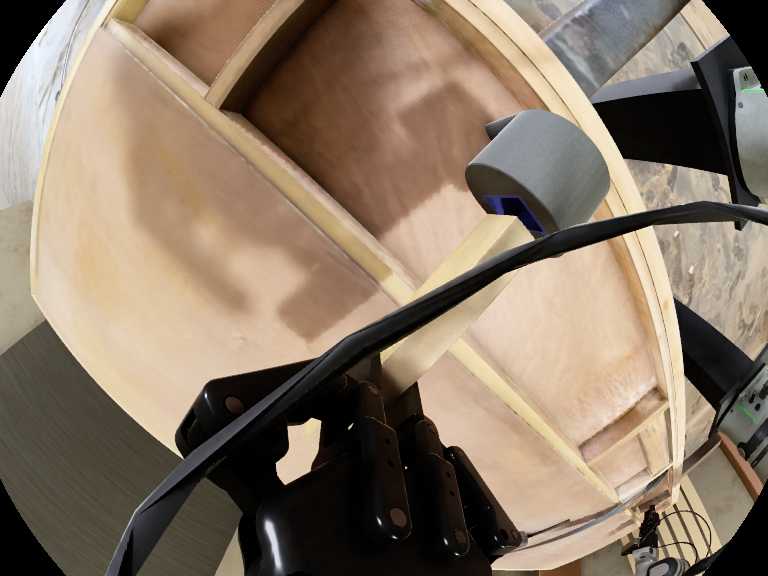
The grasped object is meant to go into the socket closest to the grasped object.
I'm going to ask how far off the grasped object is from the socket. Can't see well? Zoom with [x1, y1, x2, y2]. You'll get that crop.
[290, 110, 570, 390]
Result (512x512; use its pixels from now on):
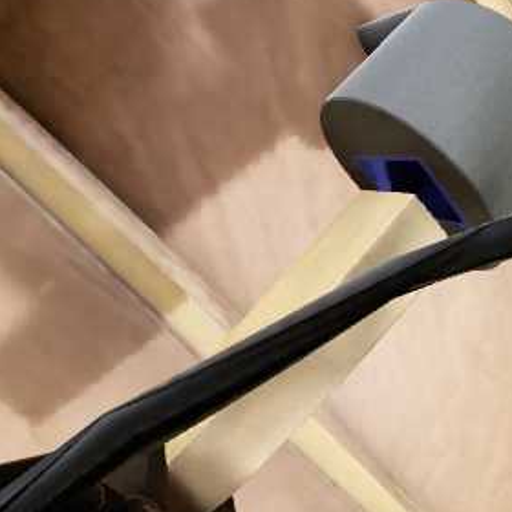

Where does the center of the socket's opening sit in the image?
(406, 188)

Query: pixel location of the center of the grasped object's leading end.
(406, 216)

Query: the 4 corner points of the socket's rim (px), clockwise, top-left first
(356, 160), (417, 160), (463, 223), (398, 211)

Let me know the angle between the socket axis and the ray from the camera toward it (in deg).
69°

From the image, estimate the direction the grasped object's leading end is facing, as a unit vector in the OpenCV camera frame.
[0.67, -0.74, -0.12]

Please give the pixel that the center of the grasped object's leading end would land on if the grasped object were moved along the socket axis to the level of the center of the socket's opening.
(417, 202)

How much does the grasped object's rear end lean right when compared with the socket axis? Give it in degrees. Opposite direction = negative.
+1

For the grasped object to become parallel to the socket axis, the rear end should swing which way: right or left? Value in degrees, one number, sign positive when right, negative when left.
-1

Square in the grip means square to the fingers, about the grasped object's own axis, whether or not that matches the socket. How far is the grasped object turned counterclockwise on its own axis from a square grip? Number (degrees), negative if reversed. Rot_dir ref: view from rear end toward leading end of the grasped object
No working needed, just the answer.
-2

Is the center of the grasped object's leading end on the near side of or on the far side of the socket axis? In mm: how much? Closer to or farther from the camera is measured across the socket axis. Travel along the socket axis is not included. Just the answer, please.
Far side, 2.4 mm

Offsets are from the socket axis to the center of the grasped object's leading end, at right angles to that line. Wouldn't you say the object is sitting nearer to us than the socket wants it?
No

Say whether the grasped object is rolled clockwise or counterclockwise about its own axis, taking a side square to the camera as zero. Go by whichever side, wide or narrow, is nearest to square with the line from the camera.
Clockwise

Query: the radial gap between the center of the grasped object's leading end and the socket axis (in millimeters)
5.6 mm
